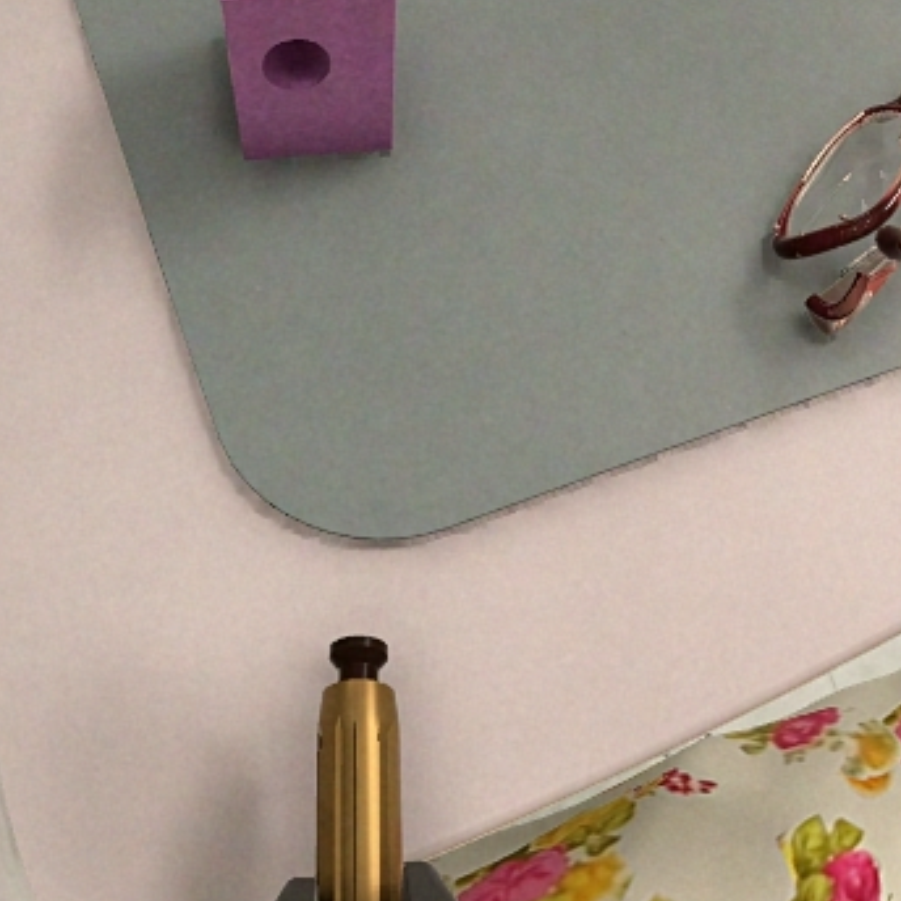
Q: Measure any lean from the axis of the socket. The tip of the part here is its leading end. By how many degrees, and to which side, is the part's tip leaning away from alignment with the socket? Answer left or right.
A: 5 degrees, right

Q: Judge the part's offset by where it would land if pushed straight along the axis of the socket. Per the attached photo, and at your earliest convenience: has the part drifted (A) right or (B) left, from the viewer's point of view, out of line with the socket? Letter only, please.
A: A

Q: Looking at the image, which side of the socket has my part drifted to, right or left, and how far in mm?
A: Right, 2.5 mm

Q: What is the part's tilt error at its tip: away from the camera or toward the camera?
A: The tip is off by 10° away from the camera.

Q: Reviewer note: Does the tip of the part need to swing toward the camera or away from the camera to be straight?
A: The tip needs to swing 10° toward the camera.

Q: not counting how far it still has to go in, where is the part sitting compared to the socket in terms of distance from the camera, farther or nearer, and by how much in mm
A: farther, 5.4 mm
